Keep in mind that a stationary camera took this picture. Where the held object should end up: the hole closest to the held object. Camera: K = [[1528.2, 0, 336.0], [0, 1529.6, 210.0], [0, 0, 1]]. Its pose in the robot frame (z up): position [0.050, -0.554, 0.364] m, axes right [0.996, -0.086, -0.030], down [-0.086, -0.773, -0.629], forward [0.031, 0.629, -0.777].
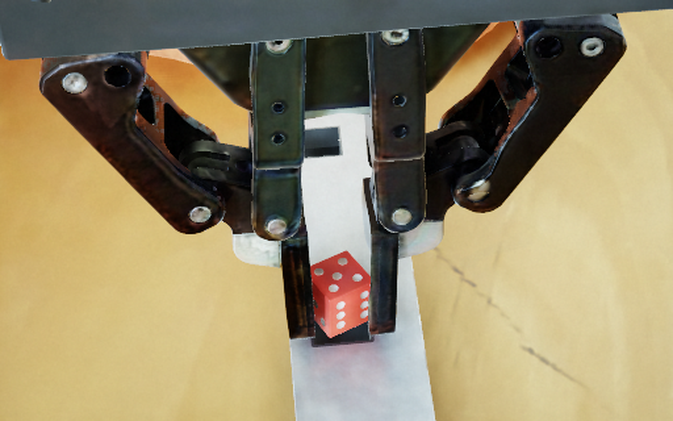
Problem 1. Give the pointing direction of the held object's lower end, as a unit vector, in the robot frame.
[-0.03, -0.15, -0.99]
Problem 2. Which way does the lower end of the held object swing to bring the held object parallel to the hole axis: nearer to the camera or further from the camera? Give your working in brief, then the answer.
If it were straight, the held object would be seen about 35° from end-on
It's seen about 44° from end-on
Its tail end leans 44 - 35 = 9° further from the camera, so its lower end points nearer to the camera
Final answer: further
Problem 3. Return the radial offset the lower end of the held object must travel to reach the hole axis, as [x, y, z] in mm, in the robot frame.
[0.3, 0.0, 0.0]
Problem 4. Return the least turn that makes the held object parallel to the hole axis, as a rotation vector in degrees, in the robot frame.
[9, -2, 0]
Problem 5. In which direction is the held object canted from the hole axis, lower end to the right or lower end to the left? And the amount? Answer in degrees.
left, 1 degree
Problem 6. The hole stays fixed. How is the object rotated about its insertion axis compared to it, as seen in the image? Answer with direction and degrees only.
counterclockwise 27 degrees
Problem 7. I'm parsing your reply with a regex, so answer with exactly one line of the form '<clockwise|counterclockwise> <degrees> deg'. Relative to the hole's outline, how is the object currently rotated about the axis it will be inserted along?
counterclockwise 27 deg
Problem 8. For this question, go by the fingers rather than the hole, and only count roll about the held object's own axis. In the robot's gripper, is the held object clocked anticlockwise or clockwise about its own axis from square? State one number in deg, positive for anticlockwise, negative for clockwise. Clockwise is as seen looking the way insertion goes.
+26
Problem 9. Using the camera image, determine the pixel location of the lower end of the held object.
(338, 312)
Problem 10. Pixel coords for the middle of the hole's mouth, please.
(340, 318)
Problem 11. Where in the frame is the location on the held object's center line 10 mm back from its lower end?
(338, 286)
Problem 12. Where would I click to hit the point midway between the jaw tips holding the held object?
(338, 309)
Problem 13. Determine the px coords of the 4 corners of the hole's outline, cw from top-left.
(309, 298), (365, 293), (371, 339), (314, 345)
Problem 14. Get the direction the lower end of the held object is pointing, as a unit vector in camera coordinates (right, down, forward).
[0.01, 0.74, 0.67]
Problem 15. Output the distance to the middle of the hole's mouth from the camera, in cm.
41.3 cm
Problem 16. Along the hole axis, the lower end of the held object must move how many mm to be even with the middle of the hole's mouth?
3.1 mm
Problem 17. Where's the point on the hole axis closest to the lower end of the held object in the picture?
(340, 312)
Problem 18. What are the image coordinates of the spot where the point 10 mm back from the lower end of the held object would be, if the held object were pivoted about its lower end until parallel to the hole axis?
(337, 290)
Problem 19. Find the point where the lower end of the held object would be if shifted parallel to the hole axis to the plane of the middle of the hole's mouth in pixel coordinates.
(339, 319)
